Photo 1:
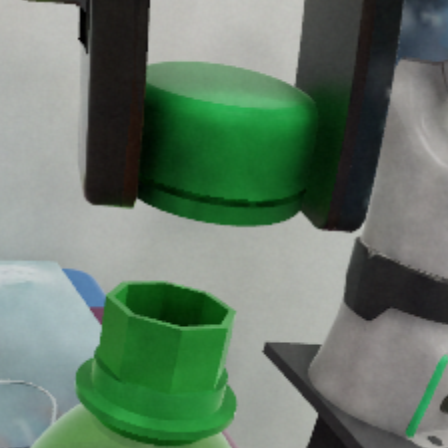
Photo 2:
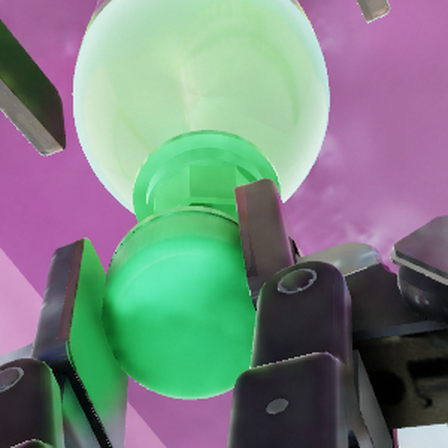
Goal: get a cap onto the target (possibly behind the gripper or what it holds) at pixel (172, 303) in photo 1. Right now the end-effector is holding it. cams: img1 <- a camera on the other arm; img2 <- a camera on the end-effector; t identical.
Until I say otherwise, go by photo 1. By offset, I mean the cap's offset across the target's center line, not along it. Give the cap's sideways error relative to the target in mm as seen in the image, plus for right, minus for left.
+3.1 mm
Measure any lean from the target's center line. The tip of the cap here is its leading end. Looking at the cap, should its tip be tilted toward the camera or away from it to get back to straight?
toward
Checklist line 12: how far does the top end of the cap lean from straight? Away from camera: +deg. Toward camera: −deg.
-14°
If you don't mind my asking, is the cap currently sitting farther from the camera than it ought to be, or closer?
closer
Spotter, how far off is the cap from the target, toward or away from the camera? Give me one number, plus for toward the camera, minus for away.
+9.1 mm
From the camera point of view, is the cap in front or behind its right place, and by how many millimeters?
In front, 9.1 mm
